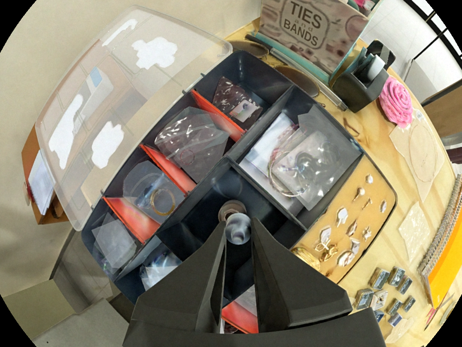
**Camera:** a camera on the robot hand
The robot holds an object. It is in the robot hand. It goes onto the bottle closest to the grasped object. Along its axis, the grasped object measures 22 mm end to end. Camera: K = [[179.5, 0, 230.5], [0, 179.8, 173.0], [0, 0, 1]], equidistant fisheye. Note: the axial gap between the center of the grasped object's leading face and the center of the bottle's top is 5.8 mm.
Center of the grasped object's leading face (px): [238, 225]
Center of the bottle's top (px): [230, 219]
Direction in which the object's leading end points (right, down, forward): [0.06, -0.09, 0.99]
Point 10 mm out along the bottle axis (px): [229, 222]
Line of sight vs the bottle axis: 11.1°
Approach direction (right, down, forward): [0.07, 0.08, 0.99]
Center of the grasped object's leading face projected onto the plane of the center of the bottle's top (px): [239, 223]
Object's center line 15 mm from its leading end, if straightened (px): [238, 230]
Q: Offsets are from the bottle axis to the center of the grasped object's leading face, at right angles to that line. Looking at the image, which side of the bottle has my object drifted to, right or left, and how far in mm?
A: Right, 5.6 mm
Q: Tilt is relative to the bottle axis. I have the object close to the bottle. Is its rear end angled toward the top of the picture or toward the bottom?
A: Bottom
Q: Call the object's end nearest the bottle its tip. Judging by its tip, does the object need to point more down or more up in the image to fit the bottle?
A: down
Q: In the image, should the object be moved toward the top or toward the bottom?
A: Top
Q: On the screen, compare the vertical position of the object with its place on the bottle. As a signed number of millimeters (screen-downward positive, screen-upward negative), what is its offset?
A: +2.6 mm
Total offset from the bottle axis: 6.2 mm
